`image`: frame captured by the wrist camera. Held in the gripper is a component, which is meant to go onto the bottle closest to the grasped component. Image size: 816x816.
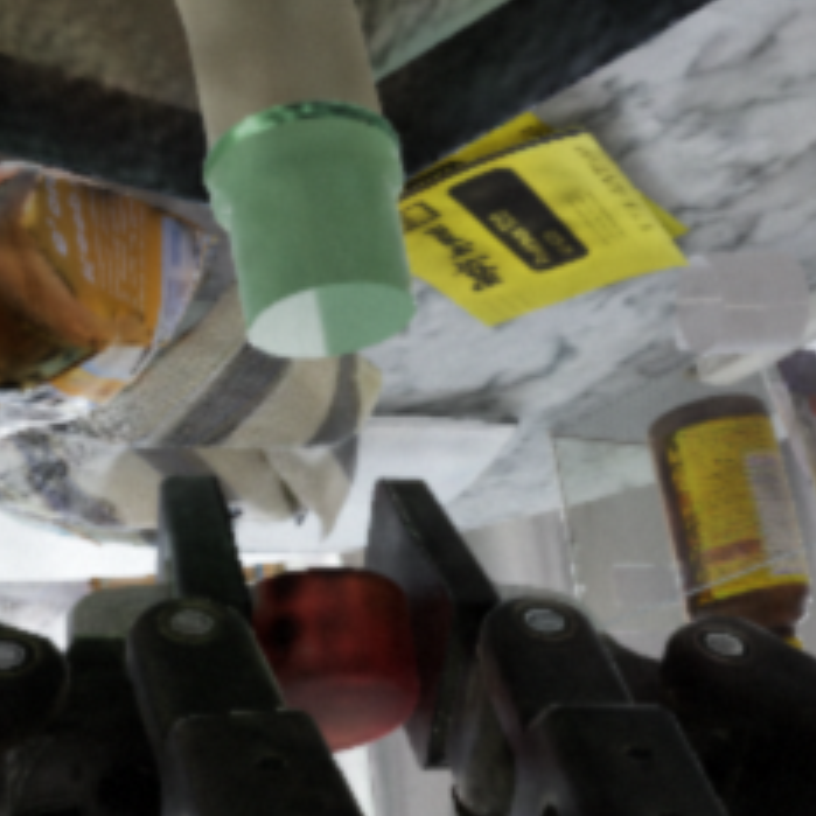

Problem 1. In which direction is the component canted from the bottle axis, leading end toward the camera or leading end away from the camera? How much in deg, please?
Away, 17 deg
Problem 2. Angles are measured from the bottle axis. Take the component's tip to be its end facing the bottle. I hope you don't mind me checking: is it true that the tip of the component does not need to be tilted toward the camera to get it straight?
No
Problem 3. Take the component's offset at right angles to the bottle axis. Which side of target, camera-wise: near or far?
Far.
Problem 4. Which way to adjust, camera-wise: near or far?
Near.
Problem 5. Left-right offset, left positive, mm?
8.5 mm
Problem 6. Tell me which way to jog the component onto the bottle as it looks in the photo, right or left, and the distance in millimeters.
Right, 8.5 millimeters
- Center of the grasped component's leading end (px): [308, 618]
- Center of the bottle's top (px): [332, 323]
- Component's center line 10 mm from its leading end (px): [319, 692]
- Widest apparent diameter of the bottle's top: 173 px
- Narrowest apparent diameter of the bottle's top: 71 px
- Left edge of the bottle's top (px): [246, 337]
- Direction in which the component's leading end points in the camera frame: [-0.03, -0.80, 0.60]
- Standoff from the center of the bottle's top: 35.6 mm
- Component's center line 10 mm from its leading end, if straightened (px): [320, 700]
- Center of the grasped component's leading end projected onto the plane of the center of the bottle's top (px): [268, 346]
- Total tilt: 17 deg
